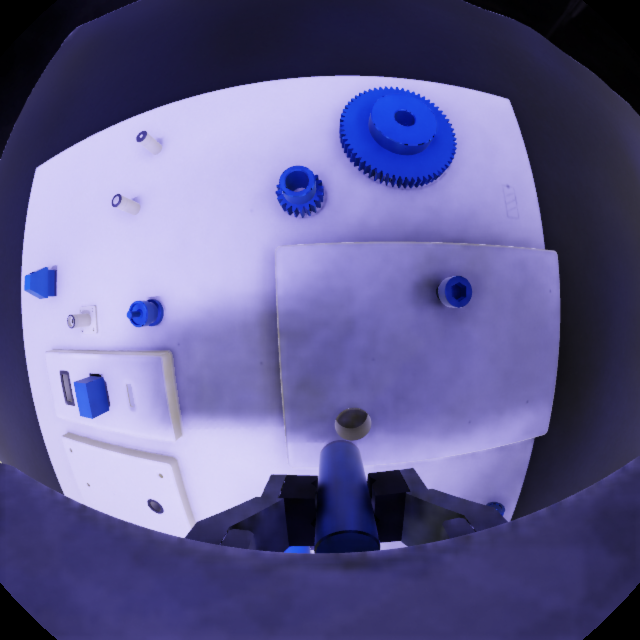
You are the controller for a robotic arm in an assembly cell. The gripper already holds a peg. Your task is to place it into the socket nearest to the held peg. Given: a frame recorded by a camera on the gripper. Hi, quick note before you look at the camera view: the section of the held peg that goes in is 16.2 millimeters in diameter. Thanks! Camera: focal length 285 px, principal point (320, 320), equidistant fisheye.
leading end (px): (340, 457)
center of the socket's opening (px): (353, 424)
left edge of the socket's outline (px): (334, 426)
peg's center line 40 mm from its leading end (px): (344, 527)
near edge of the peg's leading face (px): (338, 439)
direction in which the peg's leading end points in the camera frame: [0.03, -0.05, 1.00]
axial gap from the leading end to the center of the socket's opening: 22.6 mm
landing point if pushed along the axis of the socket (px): (338, 432)
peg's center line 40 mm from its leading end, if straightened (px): (344, 528)

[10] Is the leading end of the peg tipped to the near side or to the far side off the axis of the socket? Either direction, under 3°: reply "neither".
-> neither

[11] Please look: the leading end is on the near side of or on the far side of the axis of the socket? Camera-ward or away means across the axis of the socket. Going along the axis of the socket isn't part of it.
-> far side

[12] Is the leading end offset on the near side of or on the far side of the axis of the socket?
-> far side
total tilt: 0.6°
